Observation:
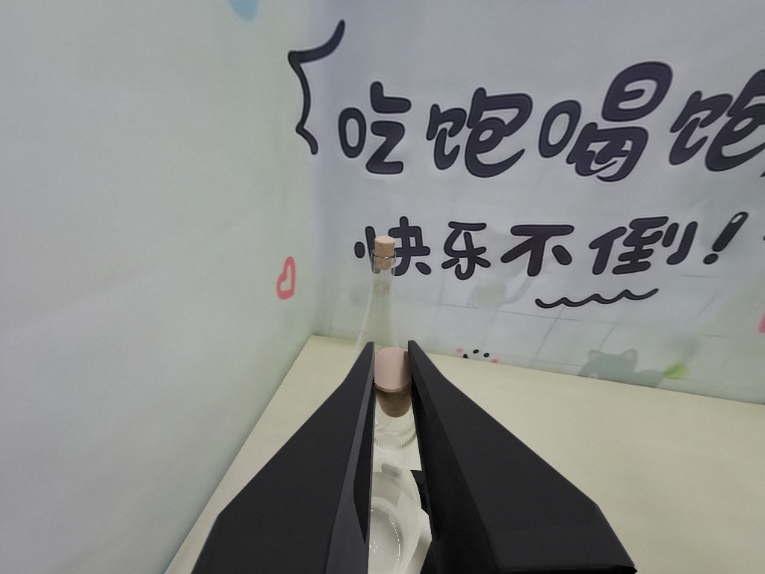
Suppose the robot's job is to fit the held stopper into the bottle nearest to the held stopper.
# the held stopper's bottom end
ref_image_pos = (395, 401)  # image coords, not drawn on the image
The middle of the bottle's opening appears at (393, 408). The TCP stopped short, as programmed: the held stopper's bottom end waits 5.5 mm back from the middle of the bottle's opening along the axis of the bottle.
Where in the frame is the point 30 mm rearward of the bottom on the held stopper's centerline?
(392, 370)
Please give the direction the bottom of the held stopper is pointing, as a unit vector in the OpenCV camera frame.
[0.08, 0.78, 0.62]
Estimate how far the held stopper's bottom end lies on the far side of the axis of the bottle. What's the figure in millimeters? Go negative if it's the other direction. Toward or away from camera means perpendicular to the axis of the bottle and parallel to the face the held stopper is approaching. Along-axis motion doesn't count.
0.5
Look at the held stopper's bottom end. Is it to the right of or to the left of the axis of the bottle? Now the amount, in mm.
right, 0.5 mm
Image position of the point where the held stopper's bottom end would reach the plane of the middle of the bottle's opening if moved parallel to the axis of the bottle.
(394, 407)
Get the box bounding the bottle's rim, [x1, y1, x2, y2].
[373, 390, 413, 429]
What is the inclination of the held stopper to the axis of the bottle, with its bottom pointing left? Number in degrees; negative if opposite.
-7
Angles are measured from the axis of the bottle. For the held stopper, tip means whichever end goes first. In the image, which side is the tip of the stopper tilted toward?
Right
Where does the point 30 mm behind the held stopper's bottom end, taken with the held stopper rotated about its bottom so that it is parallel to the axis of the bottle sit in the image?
(401, 364)
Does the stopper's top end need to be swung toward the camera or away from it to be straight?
The top end needs to be swung away from the camera.
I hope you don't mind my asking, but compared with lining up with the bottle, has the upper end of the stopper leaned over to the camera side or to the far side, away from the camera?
Camera side
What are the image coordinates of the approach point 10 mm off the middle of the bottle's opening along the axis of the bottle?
(395, 397)
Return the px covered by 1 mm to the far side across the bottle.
1.7
